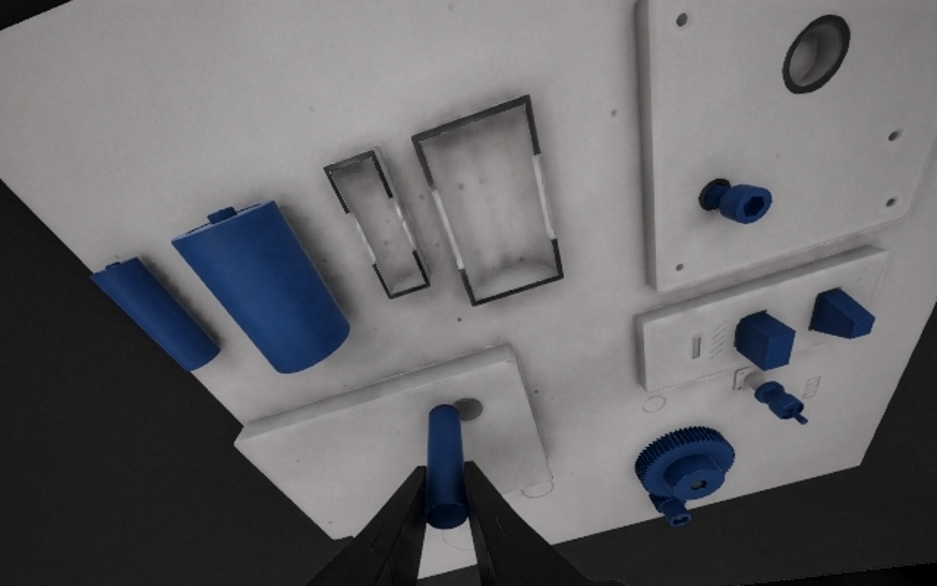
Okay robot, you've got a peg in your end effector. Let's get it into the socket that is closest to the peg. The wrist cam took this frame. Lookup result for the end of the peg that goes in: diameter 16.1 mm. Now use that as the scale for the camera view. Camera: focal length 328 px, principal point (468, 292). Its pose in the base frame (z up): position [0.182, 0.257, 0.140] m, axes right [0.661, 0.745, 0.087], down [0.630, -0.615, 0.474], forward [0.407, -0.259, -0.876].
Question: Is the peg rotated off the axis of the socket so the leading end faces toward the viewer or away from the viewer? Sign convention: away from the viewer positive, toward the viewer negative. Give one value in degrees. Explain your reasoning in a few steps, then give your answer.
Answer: Leading end at (444, 415)
50 mm back along its center line: (447, 517)
If it were straight, that would be at (447, 523)
The difference has a component of 5.6 px toward the viewer
At about 1.48 px/mm, that's 5.6 / 1.48 = 3.8 mm
Its back end leans asin(3.8 / 50) = 4° that way, so its leading end points away from the viewer
=> +4

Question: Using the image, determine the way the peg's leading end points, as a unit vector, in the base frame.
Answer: [0.05, -0.05, -1.00]

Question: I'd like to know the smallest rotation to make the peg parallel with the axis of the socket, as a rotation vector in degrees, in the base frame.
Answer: [3, 3, 0]

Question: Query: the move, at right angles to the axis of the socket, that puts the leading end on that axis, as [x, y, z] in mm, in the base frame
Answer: [7.9, 8.6, 0.0]

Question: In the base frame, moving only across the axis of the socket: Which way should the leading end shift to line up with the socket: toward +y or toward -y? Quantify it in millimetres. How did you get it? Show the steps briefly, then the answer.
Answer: Move to the right ≈ 11.7 mm, along [0.64, 0.77, 0.00]
Move away from the viewer ≈ 0.6 mm, along [0.77, -0.64, 0.00]
y: 11.7 × 0.77 + 0.6 × -0.64 = 8.6 mm
=> 8.6 mm +y

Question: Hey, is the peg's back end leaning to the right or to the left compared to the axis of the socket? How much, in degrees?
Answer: 0 deg

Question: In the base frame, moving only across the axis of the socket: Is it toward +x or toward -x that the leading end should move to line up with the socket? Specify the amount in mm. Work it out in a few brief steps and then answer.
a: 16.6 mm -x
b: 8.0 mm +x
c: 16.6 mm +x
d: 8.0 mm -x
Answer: Move to the right ≈ 11.7 mm, along [0.64, 0.77, 0.00]
Move away from the viewer ≈ 0.6 mm, along [0.77, -0.64, 0.00]
x: 11.7 × 0.64 + 0.6 × 0.77 = 8.0 mm
=> b

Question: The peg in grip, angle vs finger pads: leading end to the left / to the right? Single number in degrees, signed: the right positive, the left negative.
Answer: -1
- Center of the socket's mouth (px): (466, 409)
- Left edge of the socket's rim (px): (450, 411)
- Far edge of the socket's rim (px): (467, 421)
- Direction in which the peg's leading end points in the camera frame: [-0.09, -0.41, 0.91]
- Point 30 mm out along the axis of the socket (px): (472, 463)
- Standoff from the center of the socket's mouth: 3.0 mm
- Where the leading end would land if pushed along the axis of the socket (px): (444, 411)
